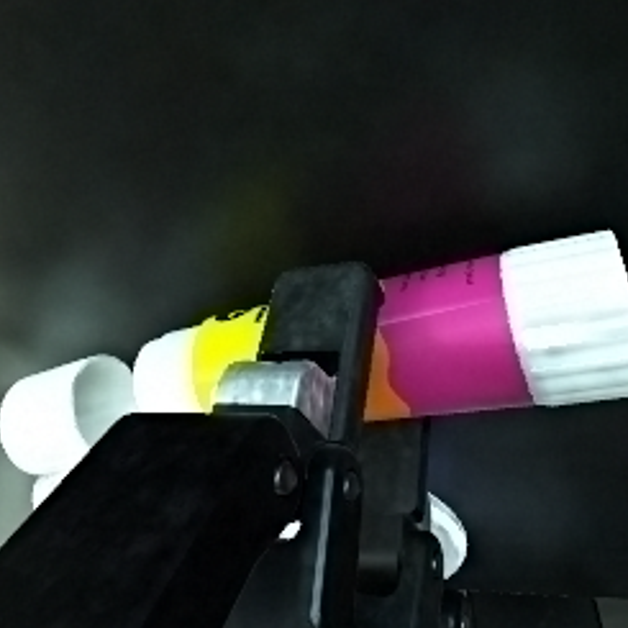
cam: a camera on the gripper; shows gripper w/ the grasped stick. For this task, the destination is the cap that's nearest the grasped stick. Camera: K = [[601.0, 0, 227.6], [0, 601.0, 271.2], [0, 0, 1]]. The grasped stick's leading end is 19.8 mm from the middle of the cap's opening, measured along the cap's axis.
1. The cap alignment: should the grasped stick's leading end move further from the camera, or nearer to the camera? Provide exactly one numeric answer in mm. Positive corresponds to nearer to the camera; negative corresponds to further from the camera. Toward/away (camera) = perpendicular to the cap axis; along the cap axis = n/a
-0.4
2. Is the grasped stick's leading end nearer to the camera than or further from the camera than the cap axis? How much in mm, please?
Nearer, 0.4 mm
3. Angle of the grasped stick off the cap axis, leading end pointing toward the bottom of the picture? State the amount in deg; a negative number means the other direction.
-4.0
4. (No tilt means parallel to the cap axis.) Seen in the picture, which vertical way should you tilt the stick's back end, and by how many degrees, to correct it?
Up, 4.0°
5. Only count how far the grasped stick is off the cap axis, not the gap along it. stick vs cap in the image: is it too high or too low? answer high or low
high
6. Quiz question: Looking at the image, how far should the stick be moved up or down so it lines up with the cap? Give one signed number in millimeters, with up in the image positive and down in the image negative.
-2.7 mm
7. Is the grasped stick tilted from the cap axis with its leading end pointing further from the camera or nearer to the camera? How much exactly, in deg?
Further, 1.4°
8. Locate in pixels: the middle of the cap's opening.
(110, 407)
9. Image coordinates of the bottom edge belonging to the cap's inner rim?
(120, 457)
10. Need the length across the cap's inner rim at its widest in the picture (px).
100 px
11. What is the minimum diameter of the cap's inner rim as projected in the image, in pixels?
68 px
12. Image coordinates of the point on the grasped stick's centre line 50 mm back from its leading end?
(334, 356)
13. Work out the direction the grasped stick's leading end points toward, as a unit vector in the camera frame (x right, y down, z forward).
[-0.83, 0.22, 0.51]
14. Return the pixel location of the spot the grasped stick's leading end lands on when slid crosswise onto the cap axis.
(165, 393)
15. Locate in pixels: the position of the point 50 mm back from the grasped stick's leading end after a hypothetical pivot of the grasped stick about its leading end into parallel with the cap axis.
(333, 340)
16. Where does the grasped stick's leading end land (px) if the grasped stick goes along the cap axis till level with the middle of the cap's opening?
(107, 398)
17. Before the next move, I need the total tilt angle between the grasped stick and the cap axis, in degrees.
4.3°
